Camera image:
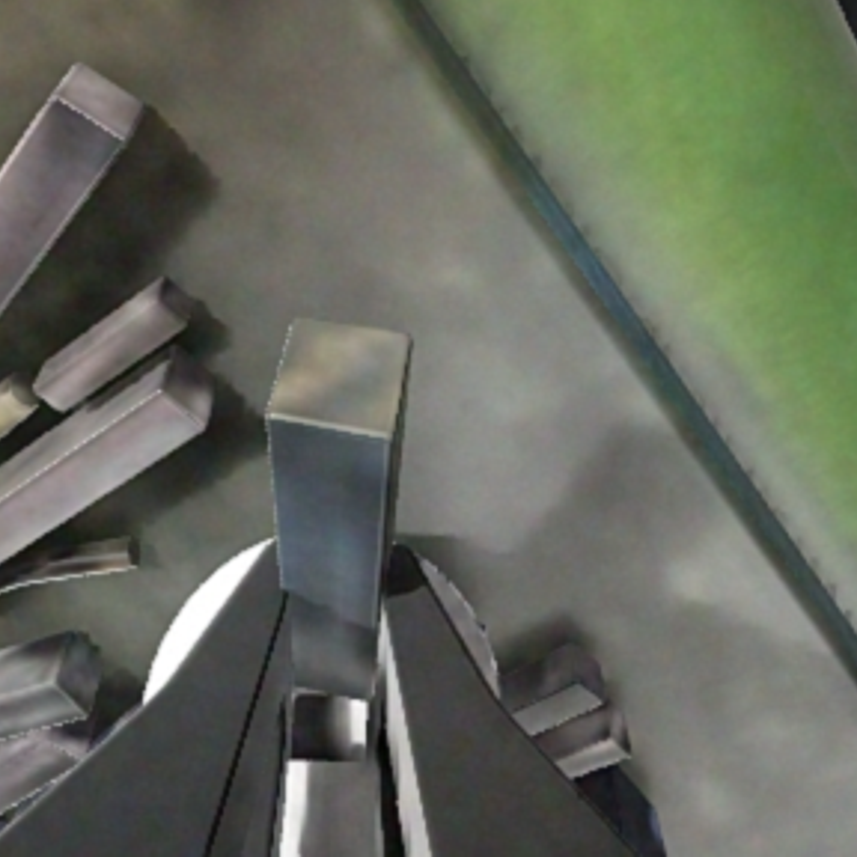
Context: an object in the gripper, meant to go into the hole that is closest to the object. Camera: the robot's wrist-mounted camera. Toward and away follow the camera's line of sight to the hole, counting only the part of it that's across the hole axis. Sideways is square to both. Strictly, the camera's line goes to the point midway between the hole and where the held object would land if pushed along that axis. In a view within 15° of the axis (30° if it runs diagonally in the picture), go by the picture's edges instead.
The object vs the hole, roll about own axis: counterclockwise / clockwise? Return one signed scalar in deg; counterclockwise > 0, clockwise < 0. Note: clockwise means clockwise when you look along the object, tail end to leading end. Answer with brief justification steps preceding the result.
Across its leading end, its midline runs from [297, 641] to [379, 659]
Matched to the hole, that would run from [296, 649] to [379, 652]
So it's rolled about 9° clockwise
Answer: -9

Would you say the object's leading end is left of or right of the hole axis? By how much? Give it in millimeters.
4.1 mm right

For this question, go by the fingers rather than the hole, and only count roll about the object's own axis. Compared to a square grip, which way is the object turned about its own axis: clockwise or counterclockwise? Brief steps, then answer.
Across its leading end, its midline runs from [297, 641] to [379, 659]
Square in the fingers, that would run from [296, 648] to [379, 652]
So it's rolled about 9° clockwise
Answer: clockwise

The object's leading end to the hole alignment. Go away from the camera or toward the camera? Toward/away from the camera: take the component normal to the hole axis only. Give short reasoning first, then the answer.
Leading end at [338, 650], hole at [319, 705]
Gap along the axis ≈ 4.4 mm
Pushed straight in, it lands at [341, 663]
Its miss has a component of 30.0 px away from the camera
Scale that way ≈ 8.94 px/mm
Offset = 30.0 / 8.94 = 3.4 mm
Answer: toward

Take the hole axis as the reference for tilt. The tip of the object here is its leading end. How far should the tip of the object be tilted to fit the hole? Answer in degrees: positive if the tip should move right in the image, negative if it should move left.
+6°

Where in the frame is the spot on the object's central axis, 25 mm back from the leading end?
[339, 561]

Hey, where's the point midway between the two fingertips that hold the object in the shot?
[337, 586]

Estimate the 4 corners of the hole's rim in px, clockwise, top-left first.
[276, 654], [367, 654], [365, 761], [269, 760]

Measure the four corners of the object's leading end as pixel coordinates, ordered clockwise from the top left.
[306, 599], [385, 616], [371, 705], [288, 687]

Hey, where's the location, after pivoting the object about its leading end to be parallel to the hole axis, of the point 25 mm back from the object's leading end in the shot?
[312, 564]
